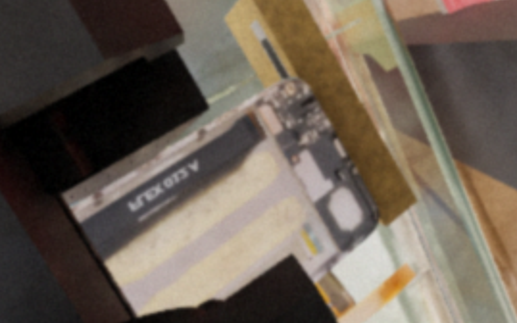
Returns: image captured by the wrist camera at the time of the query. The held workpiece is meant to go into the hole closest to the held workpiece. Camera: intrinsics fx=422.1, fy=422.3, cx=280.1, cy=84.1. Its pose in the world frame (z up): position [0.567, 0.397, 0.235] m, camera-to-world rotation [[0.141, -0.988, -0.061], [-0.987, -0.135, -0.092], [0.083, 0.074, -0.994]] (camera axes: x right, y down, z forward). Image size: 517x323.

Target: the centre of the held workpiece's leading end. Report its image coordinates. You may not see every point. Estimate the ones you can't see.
(340, 146)
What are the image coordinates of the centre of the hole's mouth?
(303, 108)
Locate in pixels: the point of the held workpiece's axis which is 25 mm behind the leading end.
(290, 184)
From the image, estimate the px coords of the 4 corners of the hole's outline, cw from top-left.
(260, 41), (266, 37), (347, 176), (337, 173)
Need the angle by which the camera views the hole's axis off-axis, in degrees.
72
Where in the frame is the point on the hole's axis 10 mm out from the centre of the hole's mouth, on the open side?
(285, 119)
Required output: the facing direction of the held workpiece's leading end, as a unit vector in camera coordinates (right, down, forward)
[0.79, -0.49, 0.37]
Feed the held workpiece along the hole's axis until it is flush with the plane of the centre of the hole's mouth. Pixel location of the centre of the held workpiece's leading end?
(350, 139)
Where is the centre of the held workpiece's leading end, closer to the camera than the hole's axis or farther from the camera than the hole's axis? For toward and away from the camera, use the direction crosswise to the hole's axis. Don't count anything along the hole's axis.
Closer
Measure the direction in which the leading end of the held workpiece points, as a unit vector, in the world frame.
[0.57, -0.75, -0.34]
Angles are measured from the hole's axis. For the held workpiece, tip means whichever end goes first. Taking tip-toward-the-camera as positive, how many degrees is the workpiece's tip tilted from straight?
-5 degrees
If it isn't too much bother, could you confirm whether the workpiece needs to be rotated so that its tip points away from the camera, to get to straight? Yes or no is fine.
No
